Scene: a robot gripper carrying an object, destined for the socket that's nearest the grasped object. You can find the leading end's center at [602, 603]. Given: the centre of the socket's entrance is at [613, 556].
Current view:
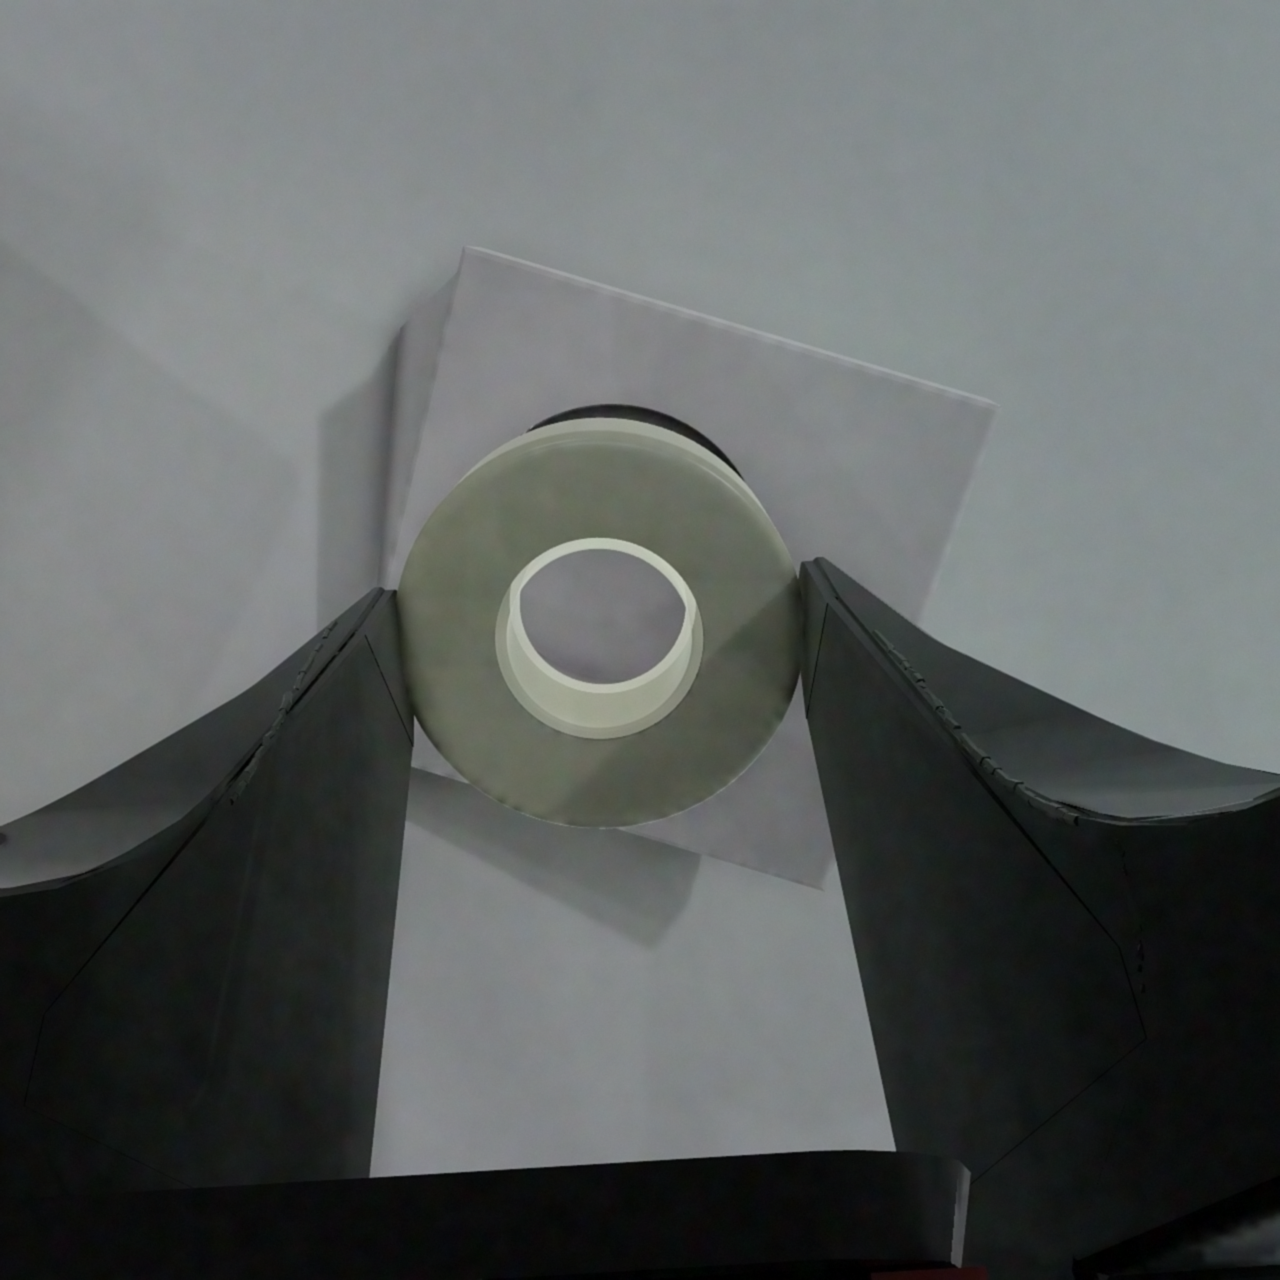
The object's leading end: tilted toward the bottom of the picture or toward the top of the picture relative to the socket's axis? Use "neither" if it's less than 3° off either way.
neither
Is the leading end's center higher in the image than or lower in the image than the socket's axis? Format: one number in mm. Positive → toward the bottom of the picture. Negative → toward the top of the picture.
-5.2
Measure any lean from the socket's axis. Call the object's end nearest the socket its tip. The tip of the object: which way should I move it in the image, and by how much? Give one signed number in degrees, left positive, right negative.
-6°
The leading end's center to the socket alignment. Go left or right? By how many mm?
Left, 4.6 mm
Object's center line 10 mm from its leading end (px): [600, 623]
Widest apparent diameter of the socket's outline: 301 px
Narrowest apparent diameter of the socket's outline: 291 px
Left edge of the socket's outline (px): [465, 553]
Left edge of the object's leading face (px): [417, 603]
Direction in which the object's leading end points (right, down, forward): [0.00, -0.26, 0.97]
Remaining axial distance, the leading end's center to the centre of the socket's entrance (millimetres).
Hard to tell from nearly end-on: about 45 to 68 mm. A side view would help.
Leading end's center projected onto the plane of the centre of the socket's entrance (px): [640, 526]
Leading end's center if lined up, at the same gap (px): [567, 641]
